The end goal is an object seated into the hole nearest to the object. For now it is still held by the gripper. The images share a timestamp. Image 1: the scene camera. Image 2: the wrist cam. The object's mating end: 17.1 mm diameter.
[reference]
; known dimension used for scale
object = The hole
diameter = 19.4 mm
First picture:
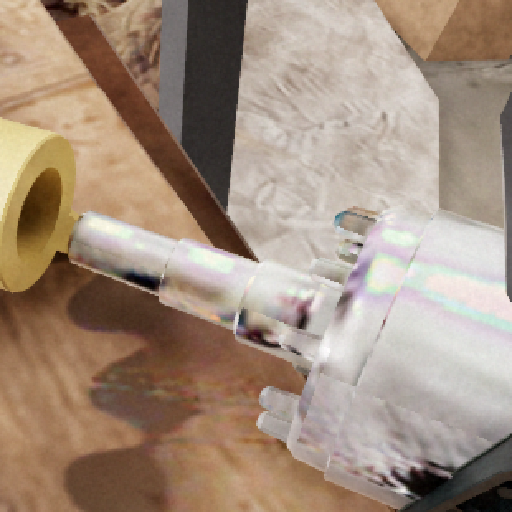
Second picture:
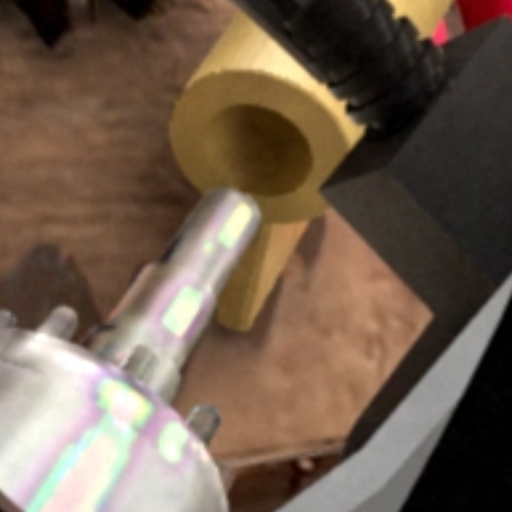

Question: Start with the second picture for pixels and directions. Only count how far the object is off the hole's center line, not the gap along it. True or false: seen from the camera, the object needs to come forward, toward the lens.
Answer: True
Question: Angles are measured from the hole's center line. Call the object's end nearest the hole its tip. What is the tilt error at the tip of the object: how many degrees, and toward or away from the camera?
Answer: 3° toward the camera
